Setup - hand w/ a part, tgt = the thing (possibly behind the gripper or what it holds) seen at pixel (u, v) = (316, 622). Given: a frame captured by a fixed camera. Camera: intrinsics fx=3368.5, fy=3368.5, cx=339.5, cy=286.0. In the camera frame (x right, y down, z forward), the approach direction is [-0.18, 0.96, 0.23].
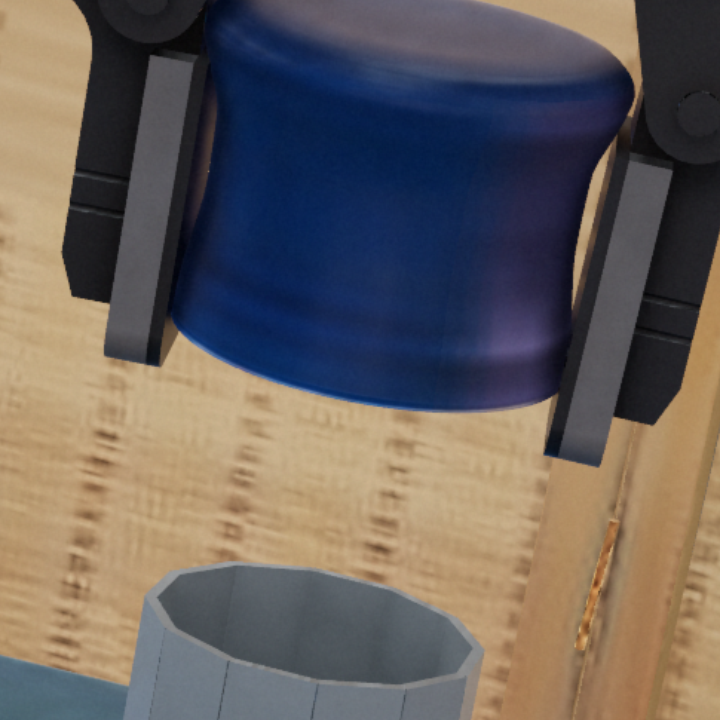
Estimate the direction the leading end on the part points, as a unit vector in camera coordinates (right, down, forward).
[-0.17, 0.94, 0.28]
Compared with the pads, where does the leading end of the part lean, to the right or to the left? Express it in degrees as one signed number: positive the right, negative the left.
2
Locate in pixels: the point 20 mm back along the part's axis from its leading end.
(397, 178)
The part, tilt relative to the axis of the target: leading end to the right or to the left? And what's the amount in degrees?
0°
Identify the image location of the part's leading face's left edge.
(172, 305)
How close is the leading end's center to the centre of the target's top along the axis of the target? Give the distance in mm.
34 mm
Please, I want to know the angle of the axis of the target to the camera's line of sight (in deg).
71
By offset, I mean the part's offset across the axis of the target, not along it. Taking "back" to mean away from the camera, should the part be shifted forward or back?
forward
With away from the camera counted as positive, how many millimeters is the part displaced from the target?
5 mm
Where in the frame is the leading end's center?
(368, 341)
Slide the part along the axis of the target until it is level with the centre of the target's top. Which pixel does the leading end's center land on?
(318, 609)
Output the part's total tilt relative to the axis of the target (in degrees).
3
